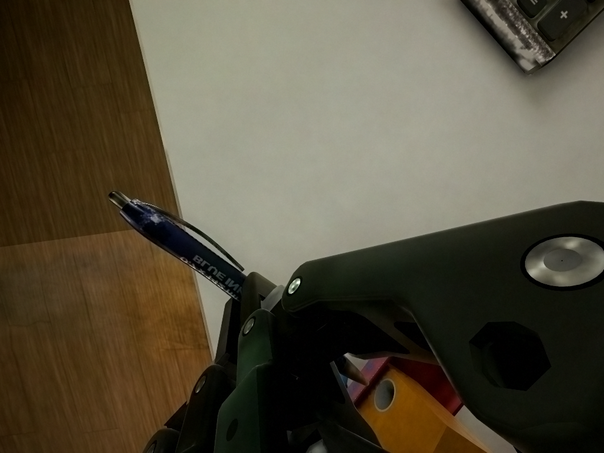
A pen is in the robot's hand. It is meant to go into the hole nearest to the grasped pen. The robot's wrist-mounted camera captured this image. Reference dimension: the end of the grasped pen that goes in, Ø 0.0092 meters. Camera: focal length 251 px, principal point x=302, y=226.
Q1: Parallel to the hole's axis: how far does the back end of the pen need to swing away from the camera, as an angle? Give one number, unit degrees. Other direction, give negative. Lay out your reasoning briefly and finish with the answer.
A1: If it were straight, the pen would be seen about 58° from end-on
It's seen about 50° from end-on
Its back end leans 58 - 50 = 8° nearer to the camera, so its leading end points further from the camera
=> 8
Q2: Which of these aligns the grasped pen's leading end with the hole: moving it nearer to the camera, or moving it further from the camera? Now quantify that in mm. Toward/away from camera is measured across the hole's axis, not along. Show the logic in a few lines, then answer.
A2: Leading end at x=367, y=383, hole at x=384, y=394
Gap along the axis ≈ 9.4 mm
Pushed straight in, it lands at x=382, y=393
Its miss has a component of 2.1 px further from the camera
Scale that way ≈ 1.34 px/mm
Offset = 2.1 / 1.34 = 1.6 mm
=> Nearer, 1.6 mm
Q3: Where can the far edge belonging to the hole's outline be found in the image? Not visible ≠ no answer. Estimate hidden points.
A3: x=377, y=389
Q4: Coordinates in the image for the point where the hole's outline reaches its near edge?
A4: x=392, y=399
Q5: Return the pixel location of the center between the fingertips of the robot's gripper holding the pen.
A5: x=257, y=298
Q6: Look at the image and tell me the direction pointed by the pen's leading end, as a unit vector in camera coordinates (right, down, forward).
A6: [0.75, 0.64, 0.18]
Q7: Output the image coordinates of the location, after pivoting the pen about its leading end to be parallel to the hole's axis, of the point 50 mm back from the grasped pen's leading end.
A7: x=285, y=328
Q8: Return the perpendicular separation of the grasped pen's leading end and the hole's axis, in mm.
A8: 1.6 mm
